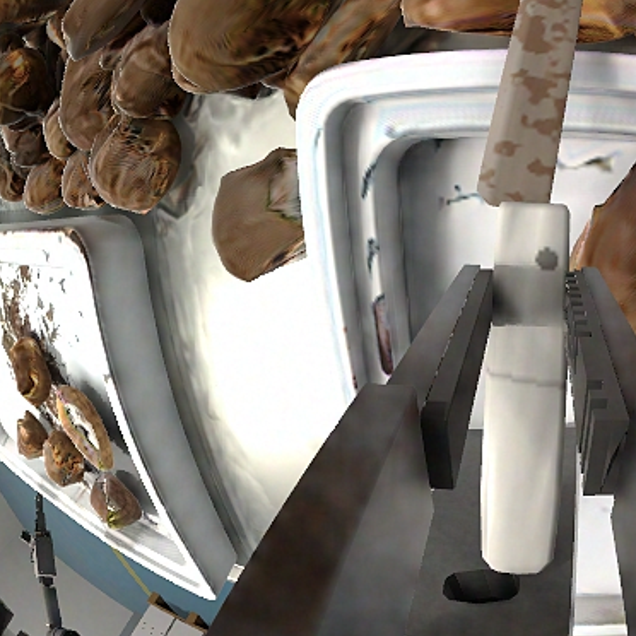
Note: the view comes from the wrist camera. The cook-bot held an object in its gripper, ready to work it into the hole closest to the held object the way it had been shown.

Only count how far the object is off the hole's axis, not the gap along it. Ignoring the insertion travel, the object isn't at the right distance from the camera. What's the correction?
Move it farther from the camera.
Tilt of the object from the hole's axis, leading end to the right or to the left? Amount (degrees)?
left, 13 deg
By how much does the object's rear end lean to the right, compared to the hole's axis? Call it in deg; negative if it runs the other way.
13
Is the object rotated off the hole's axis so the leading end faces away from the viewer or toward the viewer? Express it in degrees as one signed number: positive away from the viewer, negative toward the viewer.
-12
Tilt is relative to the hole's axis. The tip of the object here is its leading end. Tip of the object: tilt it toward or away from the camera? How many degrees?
Away, 12°
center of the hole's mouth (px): (481, 586)
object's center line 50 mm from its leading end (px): (526, 406)
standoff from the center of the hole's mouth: 8.6 mm
